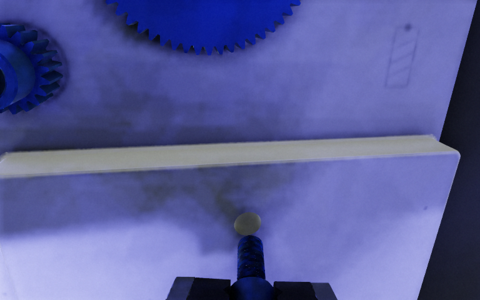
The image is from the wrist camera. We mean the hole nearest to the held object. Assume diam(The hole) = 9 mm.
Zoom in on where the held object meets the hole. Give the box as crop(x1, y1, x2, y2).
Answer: crop(190, 170, 320, 300)
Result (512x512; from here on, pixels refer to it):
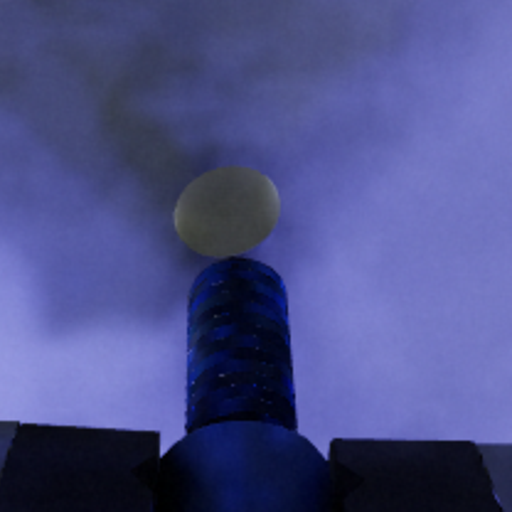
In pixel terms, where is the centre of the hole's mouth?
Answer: x=227, y=213
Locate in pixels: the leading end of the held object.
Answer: x=237, y=292
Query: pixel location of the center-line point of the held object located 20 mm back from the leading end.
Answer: x=240, y=486
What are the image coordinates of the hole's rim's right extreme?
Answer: x=278, y=196
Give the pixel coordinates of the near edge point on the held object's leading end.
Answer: x=225, y=253
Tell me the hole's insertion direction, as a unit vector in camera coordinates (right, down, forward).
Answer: [-0.17, -0.38, 0.91]
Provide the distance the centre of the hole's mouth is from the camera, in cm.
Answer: 11.0 cm
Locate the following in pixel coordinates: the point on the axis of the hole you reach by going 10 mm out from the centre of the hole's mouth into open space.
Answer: x=252, y=288
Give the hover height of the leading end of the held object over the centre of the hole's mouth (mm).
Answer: 3.6 mm
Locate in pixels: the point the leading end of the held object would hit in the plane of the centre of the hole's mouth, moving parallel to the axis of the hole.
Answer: x=229, y=266
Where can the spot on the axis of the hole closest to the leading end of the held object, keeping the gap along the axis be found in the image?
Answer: x=236, y=238
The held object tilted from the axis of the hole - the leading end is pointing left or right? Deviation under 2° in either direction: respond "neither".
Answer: right
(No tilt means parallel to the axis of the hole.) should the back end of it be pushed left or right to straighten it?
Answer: right
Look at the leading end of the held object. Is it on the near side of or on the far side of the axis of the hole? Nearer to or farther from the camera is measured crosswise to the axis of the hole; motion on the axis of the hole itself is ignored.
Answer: far side
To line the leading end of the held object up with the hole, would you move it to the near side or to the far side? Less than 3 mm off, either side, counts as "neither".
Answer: near side
